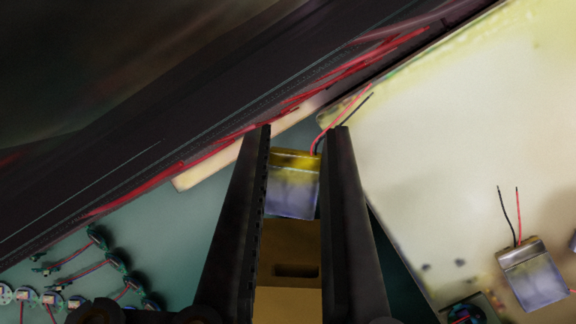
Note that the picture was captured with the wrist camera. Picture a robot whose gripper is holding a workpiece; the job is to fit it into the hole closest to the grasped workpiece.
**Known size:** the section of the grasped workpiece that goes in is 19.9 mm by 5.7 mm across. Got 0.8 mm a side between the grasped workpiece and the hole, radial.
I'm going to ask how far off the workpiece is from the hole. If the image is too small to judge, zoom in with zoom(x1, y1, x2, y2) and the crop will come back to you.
zoom(140, 10, 440, 310)
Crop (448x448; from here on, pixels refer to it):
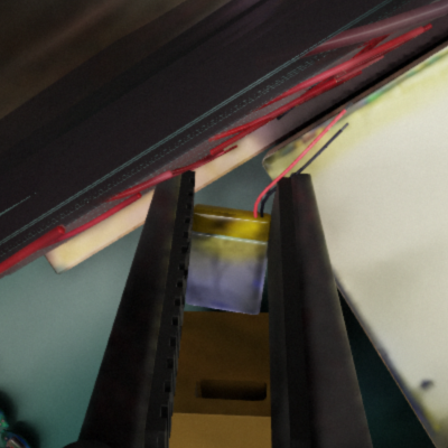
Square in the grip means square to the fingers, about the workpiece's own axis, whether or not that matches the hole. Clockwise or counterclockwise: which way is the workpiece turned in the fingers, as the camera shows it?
clockwise
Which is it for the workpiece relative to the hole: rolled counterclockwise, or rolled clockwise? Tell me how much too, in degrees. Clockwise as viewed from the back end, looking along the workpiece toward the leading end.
3° clockwise
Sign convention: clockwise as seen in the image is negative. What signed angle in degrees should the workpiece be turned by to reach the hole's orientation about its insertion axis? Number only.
3
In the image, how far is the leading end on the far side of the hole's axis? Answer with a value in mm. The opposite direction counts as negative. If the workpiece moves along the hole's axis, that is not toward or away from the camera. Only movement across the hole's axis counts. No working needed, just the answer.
+1.7
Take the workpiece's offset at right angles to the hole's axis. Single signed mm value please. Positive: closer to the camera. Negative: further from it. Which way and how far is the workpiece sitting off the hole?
-1.7
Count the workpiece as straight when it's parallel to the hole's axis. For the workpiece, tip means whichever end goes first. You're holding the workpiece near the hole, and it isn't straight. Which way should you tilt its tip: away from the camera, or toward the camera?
away
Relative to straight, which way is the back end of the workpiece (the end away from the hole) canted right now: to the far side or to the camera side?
Far side
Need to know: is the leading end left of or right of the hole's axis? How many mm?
0.1 mm left
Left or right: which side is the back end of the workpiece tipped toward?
Right
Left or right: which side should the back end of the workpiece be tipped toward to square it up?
Left
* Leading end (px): (222,305)
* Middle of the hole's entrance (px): (230,389)
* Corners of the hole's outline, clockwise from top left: (196,378), (266,381), (266,401), (193,398)
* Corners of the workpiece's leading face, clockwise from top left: (188,293), (260,304), (258,317), (184,305)
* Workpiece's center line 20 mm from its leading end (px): (229,242)
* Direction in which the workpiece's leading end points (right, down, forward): [-0.08, 0.85, 0.52]
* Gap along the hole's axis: 33.2 mm
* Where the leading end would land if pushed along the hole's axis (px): (229,385)
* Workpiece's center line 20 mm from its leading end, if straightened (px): (217,246)
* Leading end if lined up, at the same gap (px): (223,309)
